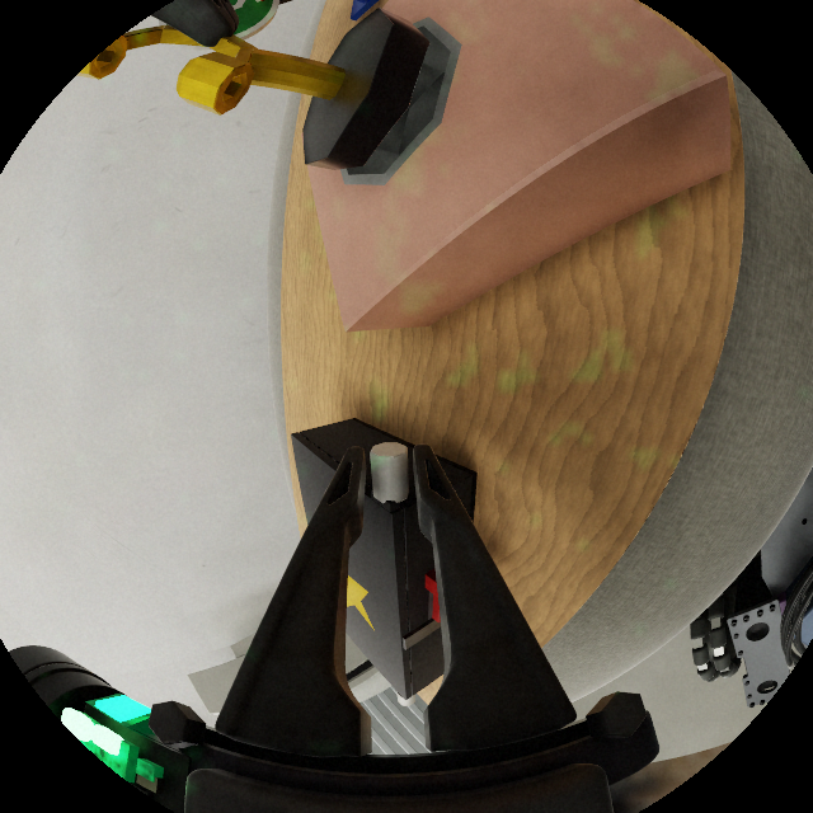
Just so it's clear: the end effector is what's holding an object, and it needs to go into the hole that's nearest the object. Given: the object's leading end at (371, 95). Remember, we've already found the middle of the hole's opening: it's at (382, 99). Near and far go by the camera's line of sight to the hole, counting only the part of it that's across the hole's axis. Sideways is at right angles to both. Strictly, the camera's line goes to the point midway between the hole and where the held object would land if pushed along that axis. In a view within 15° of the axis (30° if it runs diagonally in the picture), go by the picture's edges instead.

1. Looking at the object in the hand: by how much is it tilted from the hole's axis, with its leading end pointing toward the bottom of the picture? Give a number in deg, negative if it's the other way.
+1

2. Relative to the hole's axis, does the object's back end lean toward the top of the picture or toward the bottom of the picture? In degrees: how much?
up, 1°

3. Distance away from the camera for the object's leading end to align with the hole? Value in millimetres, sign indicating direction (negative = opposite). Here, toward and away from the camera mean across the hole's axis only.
-0.3

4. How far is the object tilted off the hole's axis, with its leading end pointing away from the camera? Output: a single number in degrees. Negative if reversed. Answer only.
-5

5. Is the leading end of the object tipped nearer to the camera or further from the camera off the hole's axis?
nearer
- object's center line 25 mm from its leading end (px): (280, 71)
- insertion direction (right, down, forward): [0.78, -0.20, 0.59]
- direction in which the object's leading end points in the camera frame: [0.81, -0.12, 0.58]
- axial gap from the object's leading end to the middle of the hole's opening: 3.5 mm
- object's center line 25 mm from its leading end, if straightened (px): (280, 72)
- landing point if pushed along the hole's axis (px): (382, 98)
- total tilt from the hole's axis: 5°
